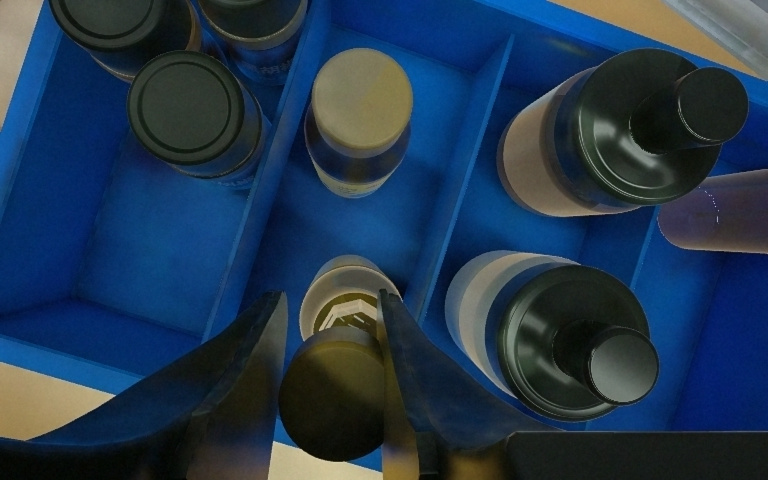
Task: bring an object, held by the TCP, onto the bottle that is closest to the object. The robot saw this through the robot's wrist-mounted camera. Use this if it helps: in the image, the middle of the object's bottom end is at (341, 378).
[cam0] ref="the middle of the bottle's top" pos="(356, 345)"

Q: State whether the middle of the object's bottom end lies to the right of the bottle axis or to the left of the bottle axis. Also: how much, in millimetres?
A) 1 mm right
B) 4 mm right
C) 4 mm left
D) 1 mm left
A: C
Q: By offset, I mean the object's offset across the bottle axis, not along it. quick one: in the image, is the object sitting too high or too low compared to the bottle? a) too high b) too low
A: b
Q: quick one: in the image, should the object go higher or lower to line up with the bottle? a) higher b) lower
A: a
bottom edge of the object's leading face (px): (341, 431)
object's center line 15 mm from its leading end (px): (340, 397)
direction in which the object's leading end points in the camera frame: [-0.05, -0.03, 1.00]
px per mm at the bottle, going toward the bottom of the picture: 3.7
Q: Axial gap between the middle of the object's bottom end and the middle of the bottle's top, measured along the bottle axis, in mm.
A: Hard to tell when looking along the axis: probably 7 to 24 mm. A side view would settle it.
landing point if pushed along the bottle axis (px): (341, 369)
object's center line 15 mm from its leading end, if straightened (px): (341, 396)
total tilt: 1°
